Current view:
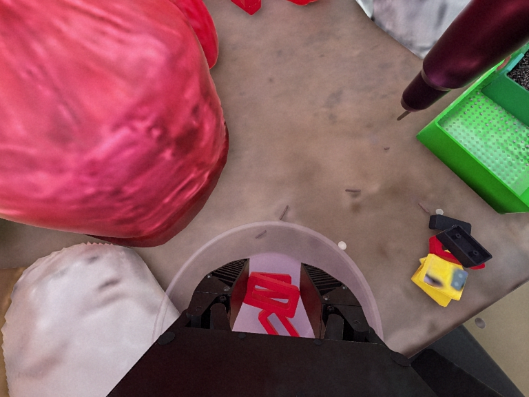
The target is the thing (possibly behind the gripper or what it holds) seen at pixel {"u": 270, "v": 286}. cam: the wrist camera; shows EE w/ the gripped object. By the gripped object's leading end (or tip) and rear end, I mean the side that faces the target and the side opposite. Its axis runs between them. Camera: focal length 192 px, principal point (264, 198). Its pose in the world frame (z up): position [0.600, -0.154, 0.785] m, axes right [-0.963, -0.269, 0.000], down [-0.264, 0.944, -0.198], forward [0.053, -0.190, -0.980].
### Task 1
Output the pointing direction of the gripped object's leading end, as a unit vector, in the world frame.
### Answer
[-0.01, -0.13, -0.99]
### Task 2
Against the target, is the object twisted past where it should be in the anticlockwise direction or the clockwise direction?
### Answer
clockwise
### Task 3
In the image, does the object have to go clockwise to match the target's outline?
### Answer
No.
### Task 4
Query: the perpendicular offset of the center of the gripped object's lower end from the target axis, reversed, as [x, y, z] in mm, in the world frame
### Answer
[-0.7, 3.0, 0.0]
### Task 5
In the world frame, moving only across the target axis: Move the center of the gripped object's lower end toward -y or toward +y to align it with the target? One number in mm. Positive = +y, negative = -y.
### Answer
3.0
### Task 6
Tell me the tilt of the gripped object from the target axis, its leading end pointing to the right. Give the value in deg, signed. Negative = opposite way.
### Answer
2
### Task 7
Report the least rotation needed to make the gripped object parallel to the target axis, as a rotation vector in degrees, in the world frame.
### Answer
[7, 0, 0]
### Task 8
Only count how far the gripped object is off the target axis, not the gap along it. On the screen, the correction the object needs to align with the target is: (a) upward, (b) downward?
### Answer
(b) downward
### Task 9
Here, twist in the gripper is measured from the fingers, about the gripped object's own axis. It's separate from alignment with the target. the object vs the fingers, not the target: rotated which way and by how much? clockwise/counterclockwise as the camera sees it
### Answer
clockwise, 12°
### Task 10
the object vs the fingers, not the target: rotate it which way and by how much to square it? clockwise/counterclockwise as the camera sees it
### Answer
counterclockwise, 12°
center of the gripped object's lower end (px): (271, 291)
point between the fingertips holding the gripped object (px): (274, 273)
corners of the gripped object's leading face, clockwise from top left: (250, 271), (299, 286), (292, 313), (243, 297)
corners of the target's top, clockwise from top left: (249, 272), (291, 275), (291, 300), (247, 296)
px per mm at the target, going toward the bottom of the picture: 1.0
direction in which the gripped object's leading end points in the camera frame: [0.04, 0.07, 1.00]
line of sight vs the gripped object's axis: 22°
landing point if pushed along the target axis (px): (270, 283)
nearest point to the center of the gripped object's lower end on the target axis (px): (271, 295)
